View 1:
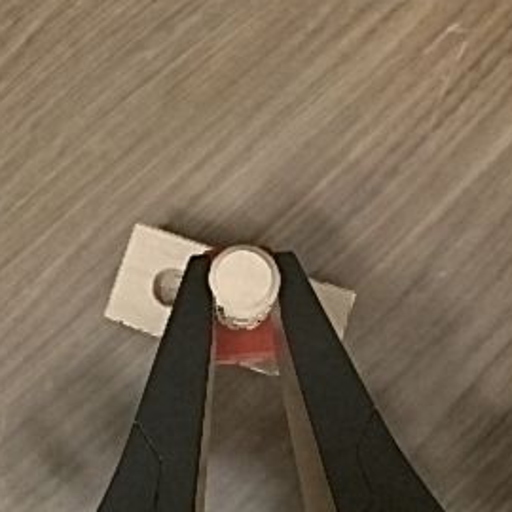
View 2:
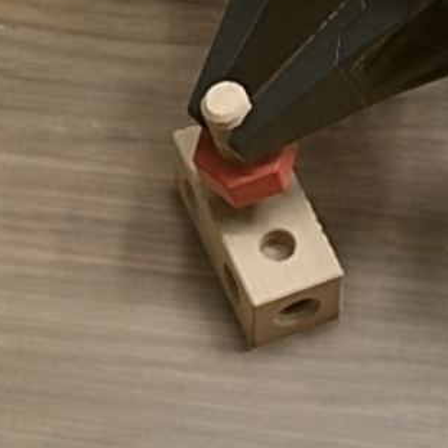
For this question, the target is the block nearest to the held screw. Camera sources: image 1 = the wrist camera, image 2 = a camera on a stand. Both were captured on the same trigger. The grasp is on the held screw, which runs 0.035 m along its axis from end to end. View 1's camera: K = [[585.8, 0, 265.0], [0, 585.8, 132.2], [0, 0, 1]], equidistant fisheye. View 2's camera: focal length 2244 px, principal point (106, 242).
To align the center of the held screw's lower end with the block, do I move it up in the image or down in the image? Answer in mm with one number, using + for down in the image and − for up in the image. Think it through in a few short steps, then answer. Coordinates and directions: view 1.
Leading end at (239, 311), block at (227, 306)
Gap along the axis ≈ 12.8 mm
Pushed straight on, it lands at (243, 311)
Its miss has a component of 4.1 px down in the image
Scale that way ≈ 3.96 px/mm
Offset = 4.1 / 3.96 = 1.0 mm
So: -1.0
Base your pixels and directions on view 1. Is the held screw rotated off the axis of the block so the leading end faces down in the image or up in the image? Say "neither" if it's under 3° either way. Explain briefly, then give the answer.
Leading end at (239, 311)
30 mm back along its center line: (244, 282)
If it were straight, that would be at (226, 312)
The difference has a component of 30.2 px up in the image
At about 5.55 px/mm, that's 30.2 / 5.55 = 5.4 mm
Its back end leans asin(5.4 / 30) = 10° that way, so its leading end points down in the image
So: down
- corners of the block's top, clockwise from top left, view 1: (135, 220), (357, 291), (325, 392), (101, 315)
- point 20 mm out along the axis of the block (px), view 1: (217, 306)
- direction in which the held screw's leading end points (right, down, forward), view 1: [-0.07, 0.46, 0.88]
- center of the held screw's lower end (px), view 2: (249, 164)
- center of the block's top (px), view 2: (256, 200)
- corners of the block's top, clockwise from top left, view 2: (170, 131), (259, 100), (345, 273), (253, 306)
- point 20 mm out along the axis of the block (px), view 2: (257, 162)
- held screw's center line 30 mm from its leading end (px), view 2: (226, 108)
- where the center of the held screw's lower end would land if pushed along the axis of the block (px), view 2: (249, 188)
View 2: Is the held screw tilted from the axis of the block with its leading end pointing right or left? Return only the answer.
right
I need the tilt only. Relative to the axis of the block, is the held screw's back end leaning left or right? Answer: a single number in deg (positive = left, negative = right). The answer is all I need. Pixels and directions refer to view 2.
+12
